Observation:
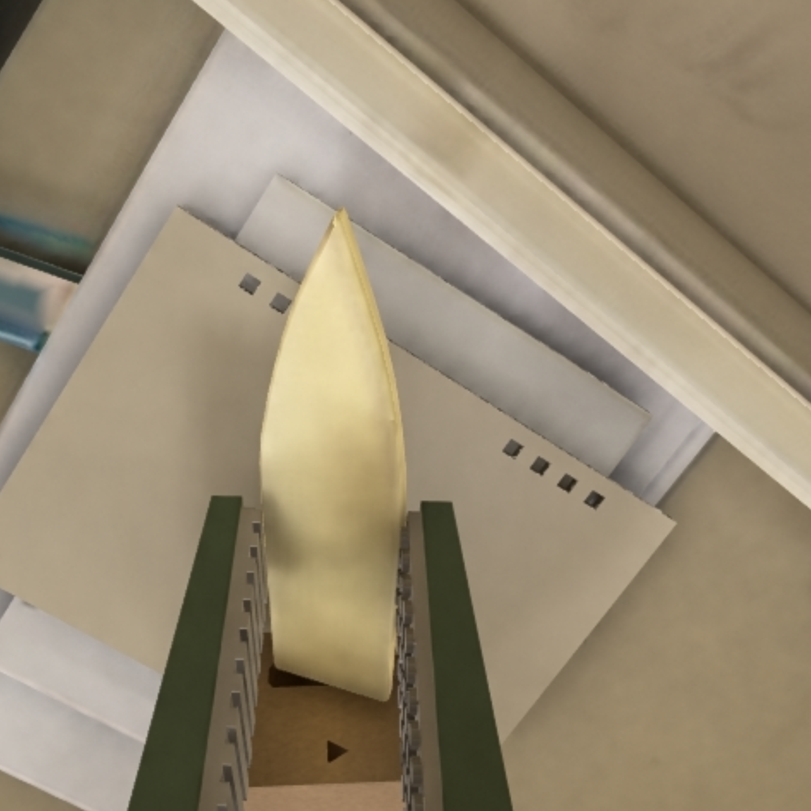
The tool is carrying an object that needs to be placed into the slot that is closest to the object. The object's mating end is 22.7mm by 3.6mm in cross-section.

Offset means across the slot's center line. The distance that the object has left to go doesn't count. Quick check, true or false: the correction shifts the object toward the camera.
False
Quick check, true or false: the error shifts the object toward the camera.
True
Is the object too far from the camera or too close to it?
Too close to the camera, by 1.6 mm.
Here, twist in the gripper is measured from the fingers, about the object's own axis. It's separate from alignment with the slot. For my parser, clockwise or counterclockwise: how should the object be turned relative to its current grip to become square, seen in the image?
counterclockwise
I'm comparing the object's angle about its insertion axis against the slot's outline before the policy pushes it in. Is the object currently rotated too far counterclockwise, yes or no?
No.
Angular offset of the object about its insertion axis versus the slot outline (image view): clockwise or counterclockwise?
clockwise
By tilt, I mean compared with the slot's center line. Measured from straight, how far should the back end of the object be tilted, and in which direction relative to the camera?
4°, away from the camera
